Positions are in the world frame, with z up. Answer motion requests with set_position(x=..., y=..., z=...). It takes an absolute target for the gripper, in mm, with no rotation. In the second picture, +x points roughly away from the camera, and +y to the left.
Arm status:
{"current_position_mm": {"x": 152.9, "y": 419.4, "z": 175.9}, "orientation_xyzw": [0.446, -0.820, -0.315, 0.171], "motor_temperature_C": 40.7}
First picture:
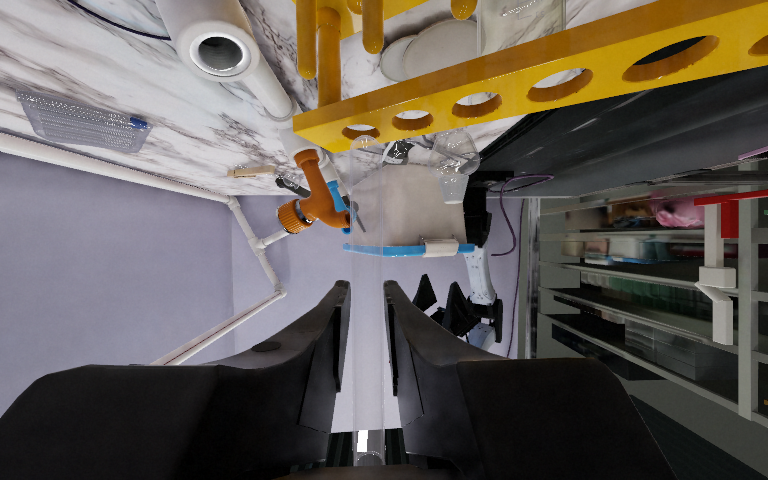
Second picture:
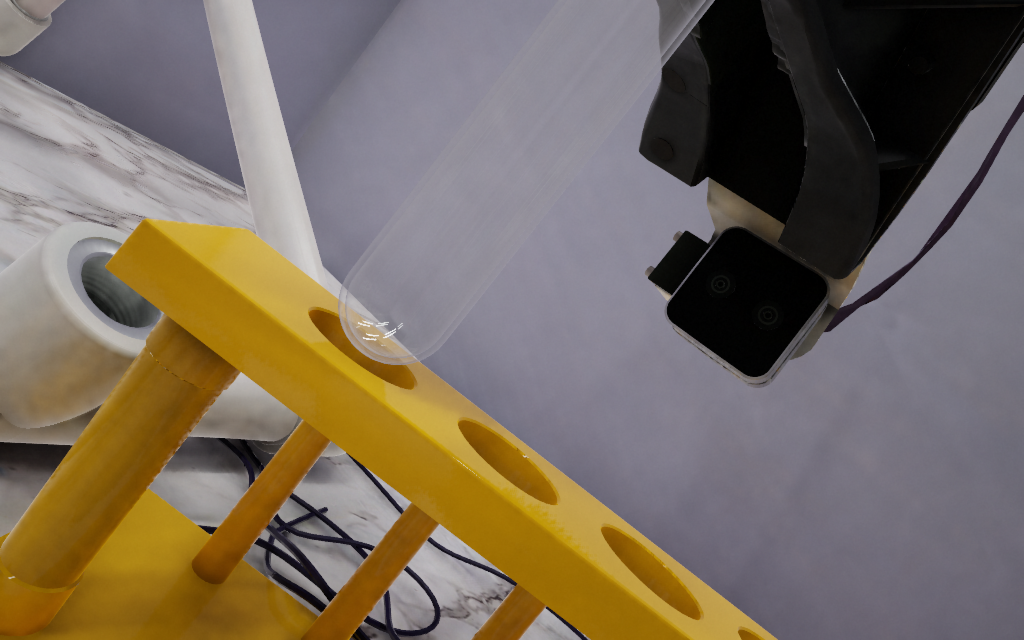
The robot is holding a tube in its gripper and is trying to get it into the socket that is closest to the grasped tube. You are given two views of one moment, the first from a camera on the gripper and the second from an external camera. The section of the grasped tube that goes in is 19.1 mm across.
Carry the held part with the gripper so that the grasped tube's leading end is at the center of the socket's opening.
set_position(x=157.2, y=419.7, z=175.5)

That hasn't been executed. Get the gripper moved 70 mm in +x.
set_position(x=222.9, y=419.4, z=175.9)
